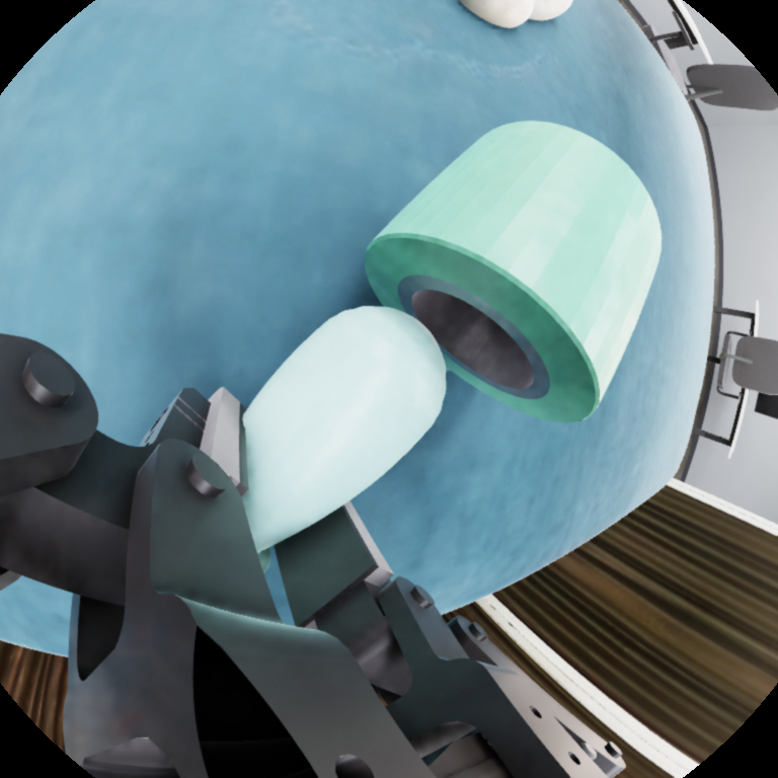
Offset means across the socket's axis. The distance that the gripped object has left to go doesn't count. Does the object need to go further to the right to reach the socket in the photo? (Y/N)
Y
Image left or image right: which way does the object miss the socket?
Image left
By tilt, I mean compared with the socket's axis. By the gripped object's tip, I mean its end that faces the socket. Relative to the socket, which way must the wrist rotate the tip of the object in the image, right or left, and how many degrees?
Left, 8 degrees
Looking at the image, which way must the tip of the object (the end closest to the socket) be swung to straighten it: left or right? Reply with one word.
left
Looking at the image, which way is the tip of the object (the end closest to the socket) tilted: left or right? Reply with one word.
right
